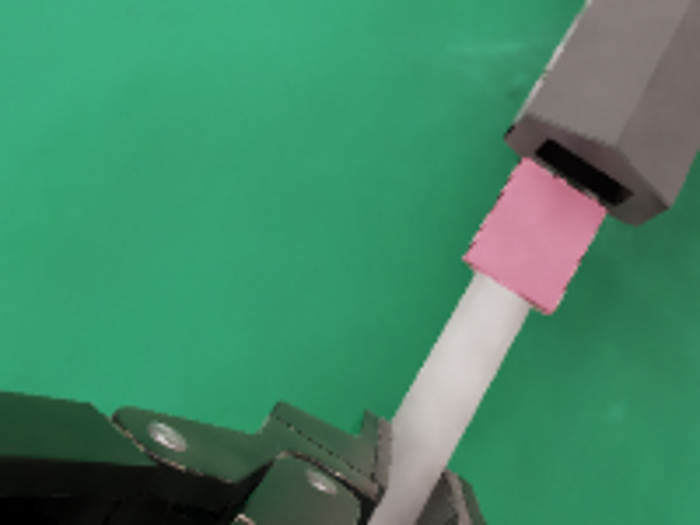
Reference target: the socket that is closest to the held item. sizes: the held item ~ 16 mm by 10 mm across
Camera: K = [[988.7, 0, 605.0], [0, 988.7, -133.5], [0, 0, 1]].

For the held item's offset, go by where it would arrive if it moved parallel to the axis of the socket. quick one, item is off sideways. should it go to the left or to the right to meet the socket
to the right

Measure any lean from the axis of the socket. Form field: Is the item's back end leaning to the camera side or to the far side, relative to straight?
The back end leans 9.9° to the far side.

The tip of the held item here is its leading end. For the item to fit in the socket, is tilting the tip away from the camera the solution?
Yes
